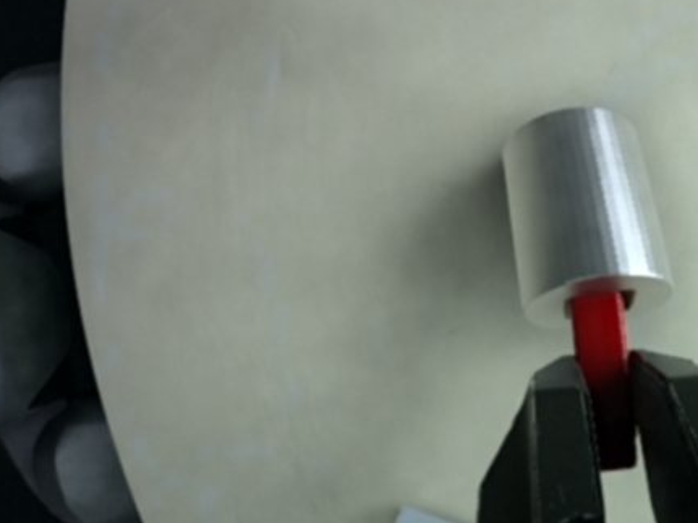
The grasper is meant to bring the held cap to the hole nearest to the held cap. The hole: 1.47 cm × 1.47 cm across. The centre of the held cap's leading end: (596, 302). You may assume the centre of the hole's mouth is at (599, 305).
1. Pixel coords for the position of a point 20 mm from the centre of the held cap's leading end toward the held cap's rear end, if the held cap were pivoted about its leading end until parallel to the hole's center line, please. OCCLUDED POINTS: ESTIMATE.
(612, 395)

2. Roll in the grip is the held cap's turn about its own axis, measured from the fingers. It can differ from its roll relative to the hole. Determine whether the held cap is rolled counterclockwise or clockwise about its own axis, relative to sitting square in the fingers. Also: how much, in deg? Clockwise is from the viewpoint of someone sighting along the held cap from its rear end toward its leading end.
Counterclockwise, 10 degrees

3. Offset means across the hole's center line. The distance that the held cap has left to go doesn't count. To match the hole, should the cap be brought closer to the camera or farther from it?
Farther

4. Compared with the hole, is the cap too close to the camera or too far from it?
Too close

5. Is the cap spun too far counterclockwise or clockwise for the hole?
Counterclockwise

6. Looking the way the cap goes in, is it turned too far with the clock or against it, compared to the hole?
Against it

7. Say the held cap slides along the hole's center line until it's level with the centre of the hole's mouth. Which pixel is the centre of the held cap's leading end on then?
(596, 297)

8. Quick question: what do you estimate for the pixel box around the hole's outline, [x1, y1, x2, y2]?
[566, 288, 635, 319]

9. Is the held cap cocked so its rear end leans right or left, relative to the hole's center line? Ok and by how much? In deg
Left, 4 degrees
